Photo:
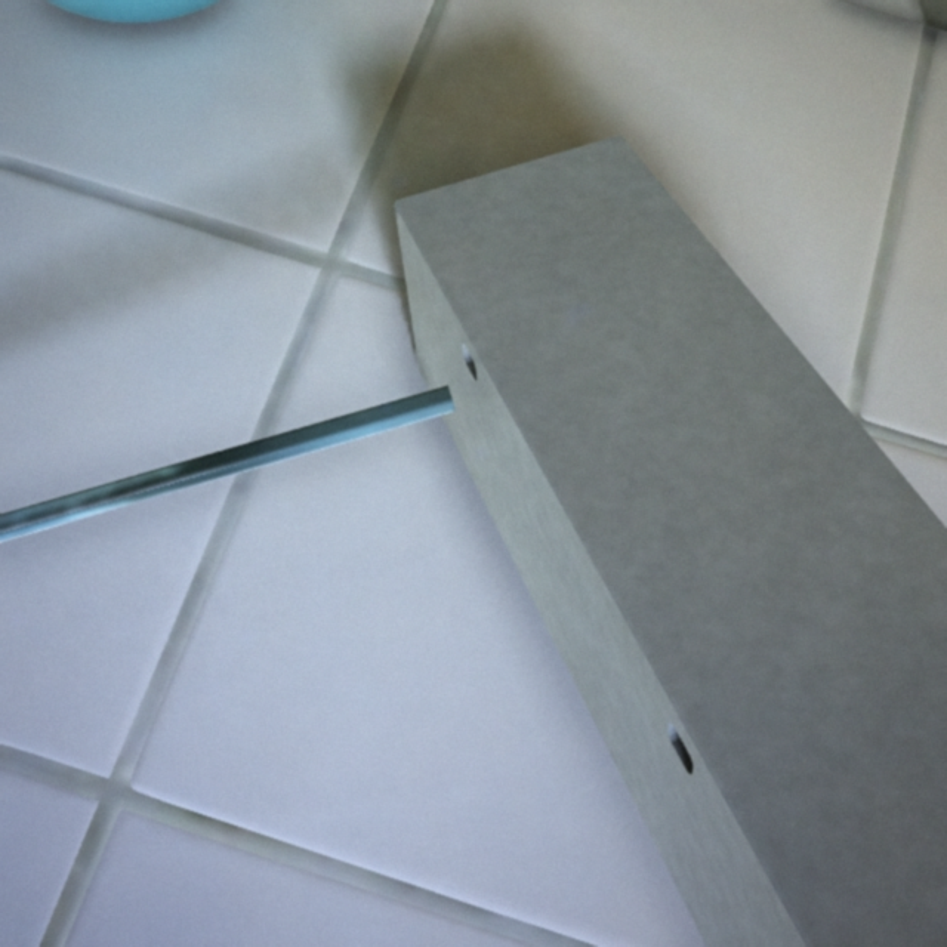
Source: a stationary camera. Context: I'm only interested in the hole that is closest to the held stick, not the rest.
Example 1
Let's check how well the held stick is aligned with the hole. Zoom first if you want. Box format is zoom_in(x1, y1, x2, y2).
zoom_in(250, 260, 530, 540)
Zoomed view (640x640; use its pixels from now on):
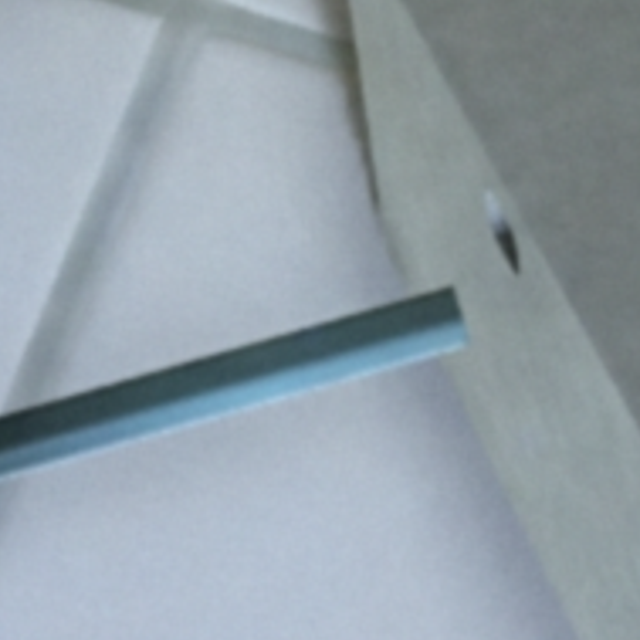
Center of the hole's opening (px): (502, 232)
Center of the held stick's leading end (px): (461, 315)
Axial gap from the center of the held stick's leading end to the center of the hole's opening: 4.8 mm
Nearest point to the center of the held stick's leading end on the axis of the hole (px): (437, 253)
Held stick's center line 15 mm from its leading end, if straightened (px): (253, 383)
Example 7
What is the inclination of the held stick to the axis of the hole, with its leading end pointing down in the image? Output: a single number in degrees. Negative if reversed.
2
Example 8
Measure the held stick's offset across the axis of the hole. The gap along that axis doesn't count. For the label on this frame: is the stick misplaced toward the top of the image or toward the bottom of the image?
Bottom
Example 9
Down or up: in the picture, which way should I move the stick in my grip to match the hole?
up
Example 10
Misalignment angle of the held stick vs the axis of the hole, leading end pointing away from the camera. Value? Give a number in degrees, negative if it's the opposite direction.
-9
